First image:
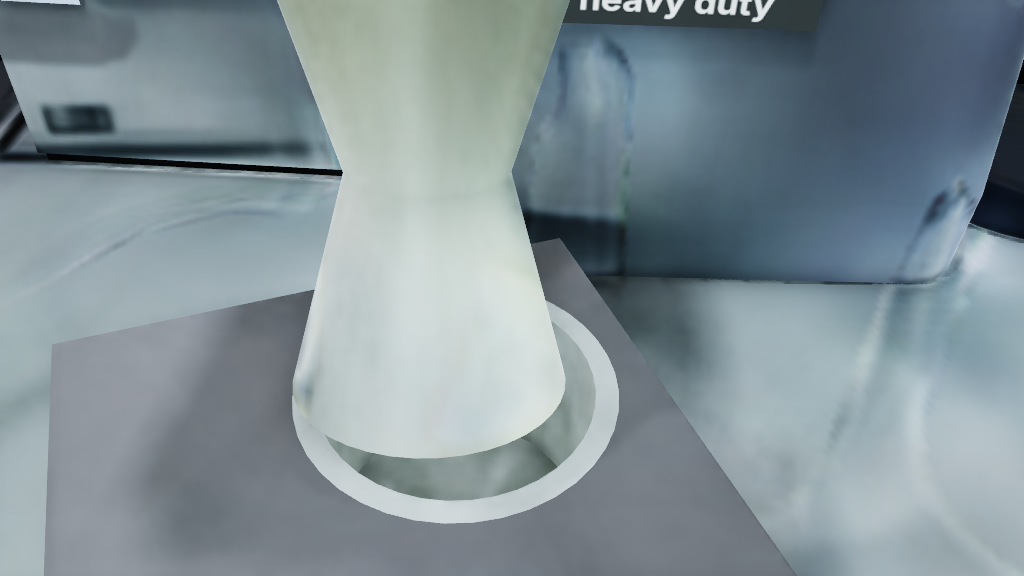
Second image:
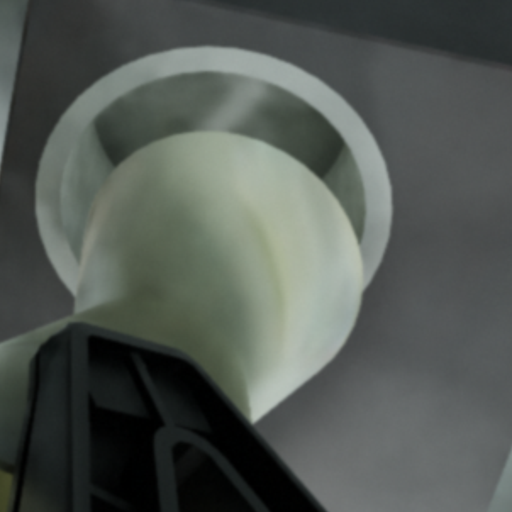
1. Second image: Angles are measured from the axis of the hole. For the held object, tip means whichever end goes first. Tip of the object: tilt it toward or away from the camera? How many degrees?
Toward, 6.8°

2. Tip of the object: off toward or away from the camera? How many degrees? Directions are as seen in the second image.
Away, 6.8°

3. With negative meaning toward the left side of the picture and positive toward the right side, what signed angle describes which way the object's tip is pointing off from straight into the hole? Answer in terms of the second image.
+11.8°

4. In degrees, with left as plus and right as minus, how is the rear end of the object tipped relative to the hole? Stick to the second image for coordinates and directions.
+11.8°

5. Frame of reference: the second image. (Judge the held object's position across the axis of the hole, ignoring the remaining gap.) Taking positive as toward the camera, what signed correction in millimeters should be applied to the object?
+5.7 mm

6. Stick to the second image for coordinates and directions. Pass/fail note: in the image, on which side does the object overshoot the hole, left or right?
Right
